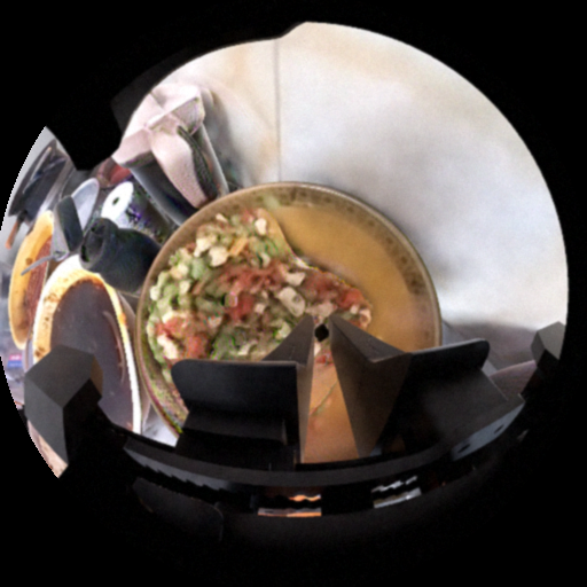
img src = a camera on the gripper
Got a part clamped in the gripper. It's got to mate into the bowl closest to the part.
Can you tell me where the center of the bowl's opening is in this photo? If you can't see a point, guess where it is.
[284, 331]

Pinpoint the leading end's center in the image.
[320, 331]

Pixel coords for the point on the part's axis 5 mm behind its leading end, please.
[321, 332]

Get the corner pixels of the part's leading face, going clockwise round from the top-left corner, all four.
[310, 330], [321, 321], [329, 333], [318, 341]

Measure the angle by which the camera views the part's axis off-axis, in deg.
12°

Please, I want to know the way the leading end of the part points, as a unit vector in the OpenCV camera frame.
[-0.02, 0.05, 1.00]

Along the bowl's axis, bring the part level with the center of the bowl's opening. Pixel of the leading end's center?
[319, 331]

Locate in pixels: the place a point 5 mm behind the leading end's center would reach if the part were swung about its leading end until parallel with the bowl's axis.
[321, 331]

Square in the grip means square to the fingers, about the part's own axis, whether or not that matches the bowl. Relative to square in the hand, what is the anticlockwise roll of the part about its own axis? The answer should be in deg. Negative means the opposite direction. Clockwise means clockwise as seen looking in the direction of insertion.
34

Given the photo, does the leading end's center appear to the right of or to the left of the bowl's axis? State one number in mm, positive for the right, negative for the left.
20.0

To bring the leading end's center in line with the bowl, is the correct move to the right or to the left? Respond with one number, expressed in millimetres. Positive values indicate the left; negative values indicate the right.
20.0

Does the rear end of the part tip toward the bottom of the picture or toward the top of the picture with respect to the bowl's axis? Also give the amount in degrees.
down, 8°

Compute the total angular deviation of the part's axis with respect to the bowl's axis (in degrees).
8°
